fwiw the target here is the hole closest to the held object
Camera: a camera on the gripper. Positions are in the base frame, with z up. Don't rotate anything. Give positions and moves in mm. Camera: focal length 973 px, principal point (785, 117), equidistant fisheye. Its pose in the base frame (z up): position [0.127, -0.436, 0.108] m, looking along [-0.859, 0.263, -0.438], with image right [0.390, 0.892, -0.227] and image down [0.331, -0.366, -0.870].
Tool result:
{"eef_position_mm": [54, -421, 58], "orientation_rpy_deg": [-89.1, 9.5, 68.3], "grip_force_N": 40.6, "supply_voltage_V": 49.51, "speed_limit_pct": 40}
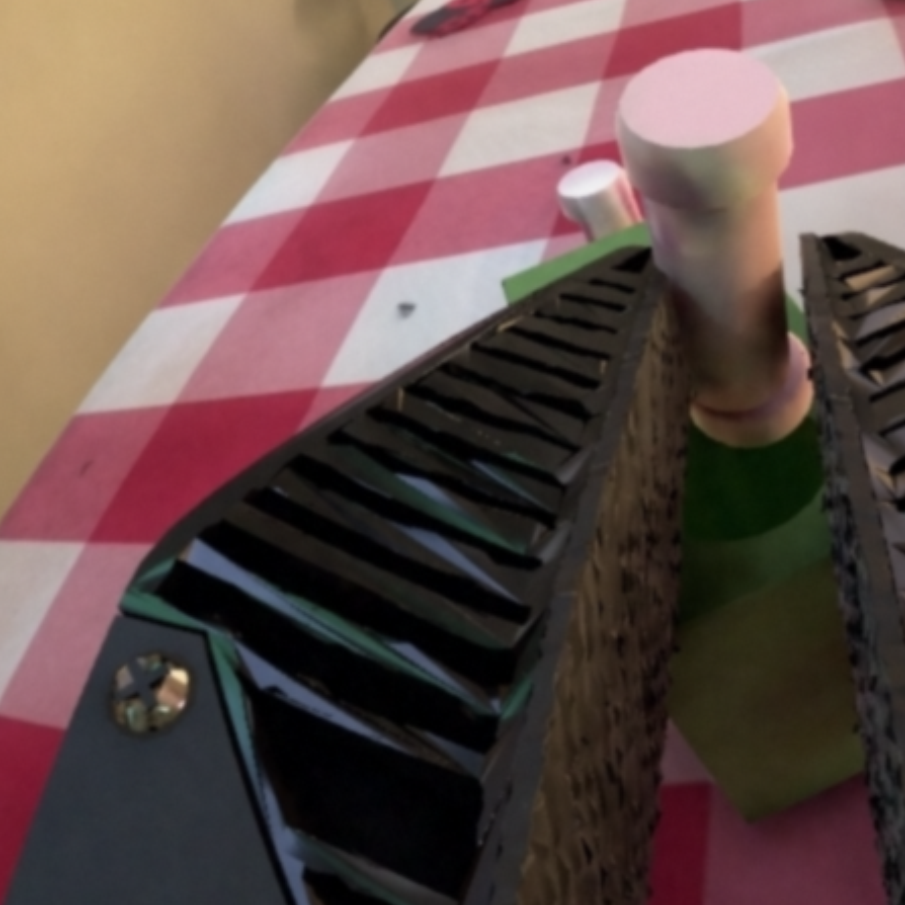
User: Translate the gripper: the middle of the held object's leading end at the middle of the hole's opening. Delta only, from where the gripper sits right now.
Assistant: [6, -4, -2]
